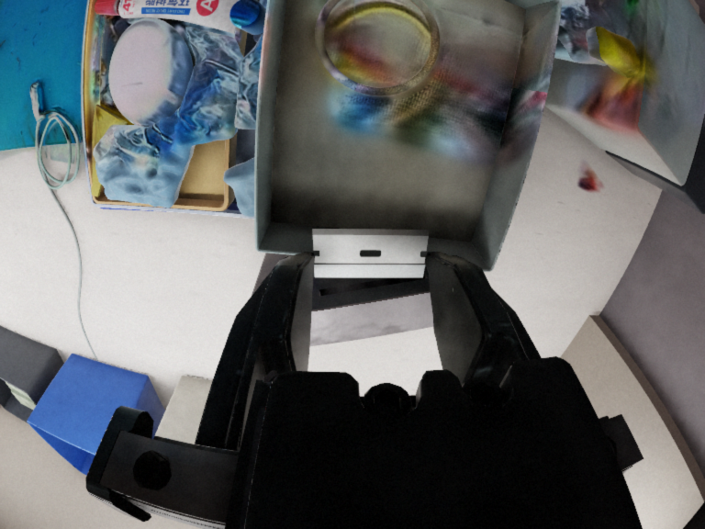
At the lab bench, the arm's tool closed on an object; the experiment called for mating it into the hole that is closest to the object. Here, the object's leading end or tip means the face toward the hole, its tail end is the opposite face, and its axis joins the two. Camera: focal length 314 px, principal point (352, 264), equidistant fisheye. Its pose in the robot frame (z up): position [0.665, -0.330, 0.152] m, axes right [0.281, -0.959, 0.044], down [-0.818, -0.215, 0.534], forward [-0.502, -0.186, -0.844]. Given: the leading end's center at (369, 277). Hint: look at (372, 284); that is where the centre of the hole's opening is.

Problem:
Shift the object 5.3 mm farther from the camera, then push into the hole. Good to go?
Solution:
No. Tilt the object's tail end 9 degrees left, pivoting on its leading end. Turn it 3 degrees counterclockwise, as seen from its tail end. Then make that move, and slide it straight in.

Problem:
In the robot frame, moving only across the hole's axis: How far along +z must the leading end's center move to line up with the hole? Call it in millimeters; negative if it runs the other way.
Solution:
-5.3

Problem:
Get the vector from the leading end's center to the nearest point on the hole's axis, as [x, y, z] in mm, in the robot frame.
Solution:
[0.4, -0.9, -5.3]

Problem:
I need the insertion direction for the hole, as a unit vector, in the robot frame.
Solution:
[-0.90, -0.43, 0.00]

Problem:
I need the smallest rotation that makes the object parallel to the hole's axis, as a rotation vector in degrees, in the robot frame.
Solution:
[0, 1, 9]

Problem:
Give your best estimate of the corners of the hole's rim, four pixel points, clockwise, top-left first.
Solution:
(319, 289), (424, 272), (427, 278), (319, 296)

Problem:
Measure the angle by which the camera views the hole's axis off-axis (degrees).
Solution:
54 degrees

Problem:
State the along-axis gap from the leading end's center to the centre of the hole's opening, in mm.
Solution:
7.1 mm

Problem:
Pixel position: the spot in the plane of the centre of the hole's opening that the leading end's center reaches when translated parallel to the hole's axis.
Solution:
(371, 293)

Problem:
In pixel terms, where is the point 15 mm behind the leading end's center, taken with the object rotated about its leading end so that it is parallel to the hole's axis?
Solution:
(363, 241)
